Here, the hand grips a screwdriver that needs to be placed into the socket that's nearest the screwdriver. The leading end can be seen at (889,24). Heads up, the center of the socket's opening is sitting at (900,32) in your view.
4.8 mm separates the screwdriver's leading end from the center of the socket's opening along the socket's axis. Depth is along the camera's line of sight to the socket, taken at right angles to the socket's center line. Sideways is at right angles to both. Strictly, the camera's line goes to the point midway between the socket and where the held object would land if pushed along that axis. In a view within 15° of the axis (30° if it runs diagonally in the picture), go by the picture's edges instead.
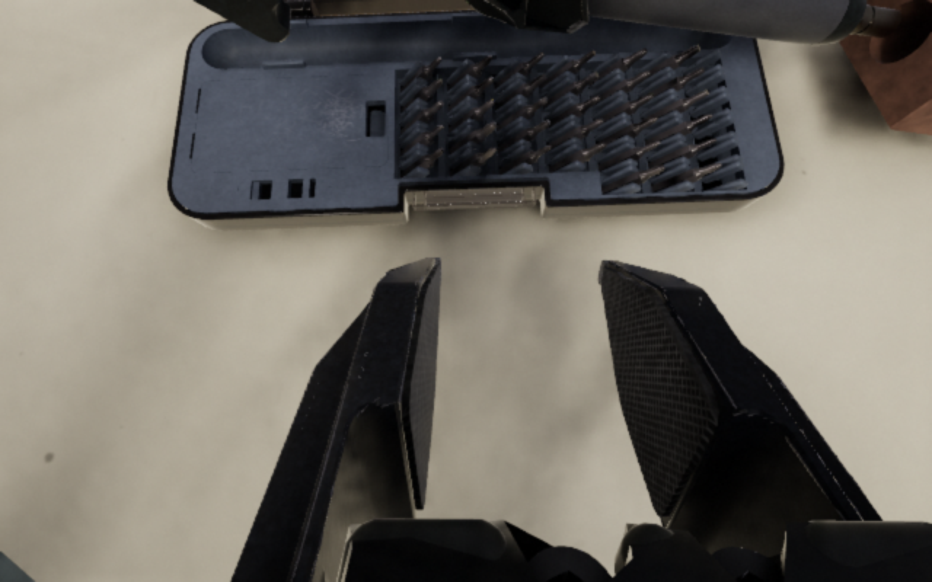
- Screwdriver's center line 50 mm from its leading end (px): (749,3)
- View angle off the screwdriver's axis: 43°
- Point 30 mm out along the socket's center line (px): (825,17)
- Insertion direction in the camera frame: [0.97, 0.02, 0.22]
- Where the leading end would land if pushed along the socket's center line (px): (900,26)
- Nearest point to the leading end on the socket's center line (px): (889,30)
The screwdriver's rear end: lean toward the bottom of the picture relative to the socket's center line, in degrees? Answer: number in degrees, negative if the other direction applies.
2
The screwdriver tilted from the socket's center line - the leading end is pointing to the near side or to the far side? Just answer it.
Near side
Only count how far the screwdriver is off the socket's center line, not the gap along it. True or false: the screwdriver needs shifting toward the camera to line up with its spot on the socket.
True
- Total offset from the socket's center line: 1.9 mm
